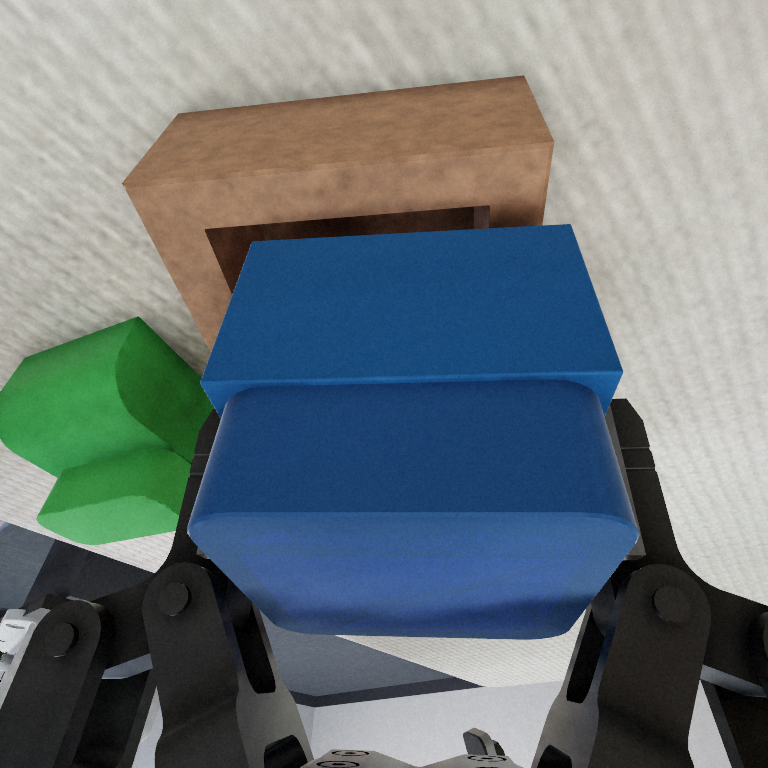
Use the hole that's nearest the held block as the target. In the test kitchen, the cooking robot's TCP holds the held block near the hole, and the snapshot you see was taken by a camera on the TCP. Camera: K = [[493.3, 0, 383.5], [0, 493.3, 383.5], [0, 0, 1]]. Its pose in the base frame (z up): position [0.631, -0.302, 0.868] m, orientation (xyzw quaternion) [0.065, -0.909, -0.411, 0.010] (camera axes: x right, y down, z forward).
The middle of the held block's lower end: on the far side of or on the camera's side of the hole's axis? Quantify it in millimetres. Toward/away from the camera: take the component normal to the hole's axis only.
6.1 mm to the camera's side
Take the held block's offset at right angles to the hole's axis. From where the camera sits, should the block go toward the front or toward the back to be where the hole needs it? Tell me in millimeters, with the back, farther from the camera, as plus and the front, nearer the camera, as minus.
+6.1 mm
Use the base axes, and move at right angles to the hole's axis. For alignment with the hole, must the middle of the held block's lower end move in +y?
Yes
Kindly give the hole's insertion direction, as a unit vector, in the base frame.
[0.00, 0.00, -1.00]
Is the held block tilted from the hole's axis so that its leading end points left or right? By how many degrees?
0°
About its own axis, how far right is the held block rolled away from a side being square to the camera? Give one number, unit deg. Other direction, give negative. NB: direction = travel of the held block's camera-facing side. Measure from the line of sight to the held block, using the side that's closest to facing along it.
-3
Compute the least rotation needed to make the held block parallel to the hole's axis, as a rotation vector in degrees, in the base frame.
[2, 0, 0]
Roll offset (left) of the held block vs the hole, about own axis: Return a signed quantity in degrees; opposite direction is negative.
-1
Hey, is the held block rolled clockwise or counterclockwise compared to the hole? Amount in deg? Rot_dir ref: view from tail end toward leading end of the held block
1° clockwise
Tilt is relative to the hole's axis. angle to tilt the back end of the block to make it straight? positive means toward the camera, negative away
+2°
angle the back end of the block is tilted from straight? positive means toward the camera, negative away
-2°
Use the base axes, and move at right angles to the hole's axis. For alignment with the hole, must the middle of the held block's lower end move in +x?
Yes
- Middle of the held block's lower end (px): [413, 345]
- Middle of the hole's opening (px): [363, 326]
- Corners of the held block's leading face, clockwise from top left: [250, 241], [572, 223], [528, 418], [313, 422]
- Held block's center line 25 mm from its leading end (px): [413, 430]
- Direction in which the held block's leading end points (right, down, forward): [0.04, -0.77, 0.64]
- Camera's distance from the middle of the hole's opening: 13.5 cm
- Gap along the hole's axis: 12.9 mm
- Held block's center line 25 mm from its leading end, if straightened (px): [414, 428]
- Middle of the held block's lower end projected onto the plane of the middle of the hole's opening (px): [413, 310]
